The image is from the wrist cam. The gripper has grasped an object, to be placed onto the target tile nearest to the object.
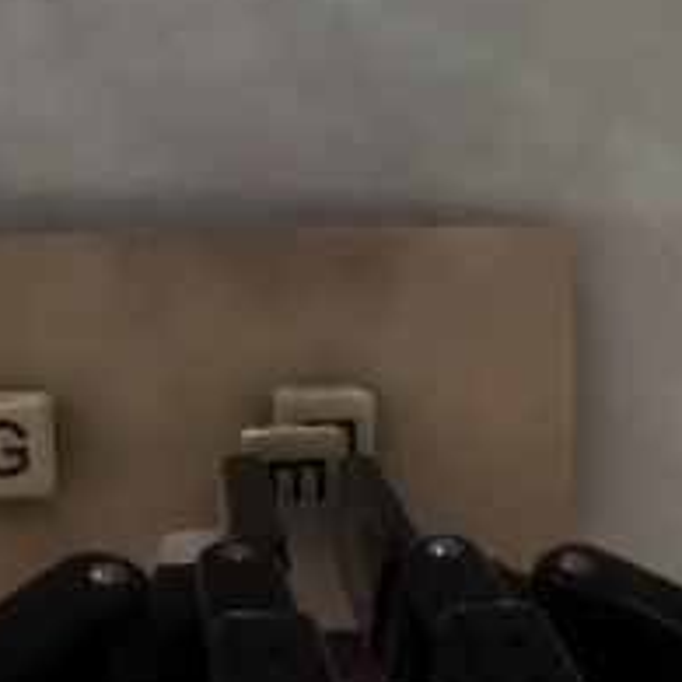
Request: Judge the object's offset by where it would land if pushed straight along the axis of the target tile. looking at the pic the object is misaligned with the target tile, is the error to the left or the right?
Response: to the left
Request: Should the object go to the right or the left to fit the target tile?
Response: It should go to the right.
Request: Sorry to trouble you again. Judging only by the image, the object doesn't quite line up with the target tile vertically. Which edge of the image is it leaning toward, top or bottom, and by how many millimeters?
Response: Bottom, 5.7 mm
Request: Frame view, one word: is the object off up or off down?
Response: down
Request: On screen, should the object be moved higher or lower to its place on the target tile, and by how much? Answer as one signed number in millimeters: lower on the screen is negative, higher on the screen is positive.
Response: +5.7 mm
